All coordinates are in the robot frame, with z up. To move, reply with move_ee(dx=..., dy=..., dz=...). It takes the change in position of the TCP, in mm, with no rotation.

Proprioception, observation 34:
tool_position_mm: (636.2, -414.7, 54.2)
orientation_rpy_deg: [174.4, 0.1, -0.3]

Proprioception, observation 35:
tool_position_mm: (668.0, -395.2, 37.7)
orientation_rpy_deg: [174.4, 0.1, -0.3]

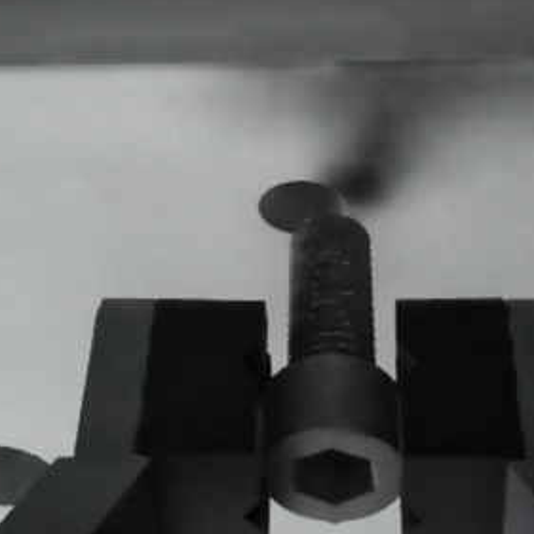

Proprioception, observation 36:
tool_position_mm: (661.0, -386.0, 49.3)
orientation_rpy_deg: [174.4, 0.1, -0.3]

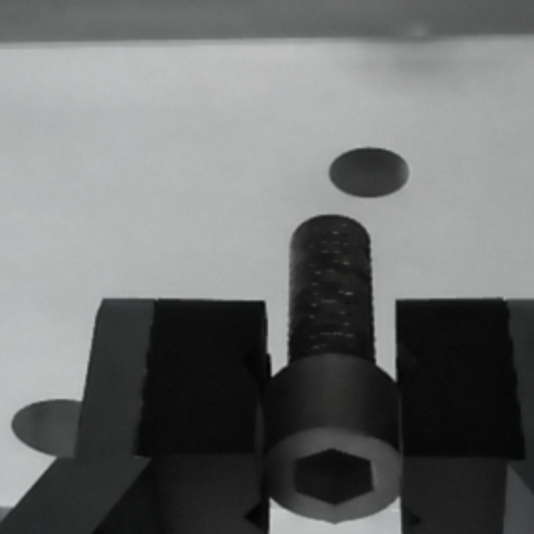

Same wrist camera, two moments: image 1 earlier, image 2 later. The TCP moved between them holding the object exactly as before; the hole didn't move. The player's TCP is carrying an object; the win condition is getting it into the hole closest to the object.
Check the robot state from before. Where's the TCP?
(661.0, -386.0, 49.3)
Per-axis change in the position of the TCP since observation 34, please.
(24.8, 28.7, -4.9)
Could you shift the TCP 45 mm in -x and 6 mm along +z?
move_ee(dx=-45.0, dy=0.0, dz=6.0)
